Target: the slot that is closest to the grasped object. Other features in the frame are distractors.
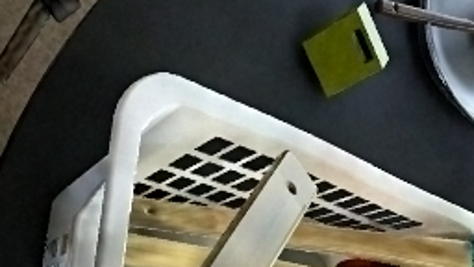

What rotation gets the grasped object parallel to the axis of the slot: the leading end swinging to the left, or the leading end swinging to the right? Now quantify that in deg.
Left, 3°
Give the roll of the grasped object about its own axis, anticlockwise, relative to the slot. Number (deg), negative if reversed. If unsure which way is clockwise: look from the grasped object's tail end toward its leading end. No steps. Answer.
8
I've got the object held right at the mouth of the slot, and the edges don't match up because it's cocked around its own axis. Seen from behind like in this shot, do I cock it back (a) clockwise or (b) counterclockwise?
a
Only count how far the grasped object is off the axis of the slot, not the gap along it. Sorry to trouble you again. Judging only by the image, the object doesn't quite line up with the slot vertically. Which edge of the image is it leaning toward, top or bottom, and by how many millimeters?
Bottom, 6 mm
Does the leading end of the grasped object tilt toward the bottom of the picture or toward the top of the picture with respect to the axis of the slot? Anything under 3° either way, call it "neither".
Up
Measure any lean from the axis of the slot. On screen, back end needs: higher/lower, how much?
Higher, 4°
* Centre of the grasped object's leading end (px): (299, 171)
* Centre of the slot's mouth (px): (362, 46)
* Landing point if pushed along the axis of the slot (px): (373, 56)
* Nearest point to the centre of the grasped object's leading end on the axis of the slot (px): (281, 155)
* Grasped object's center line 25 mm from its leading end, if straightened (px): (285, 194)
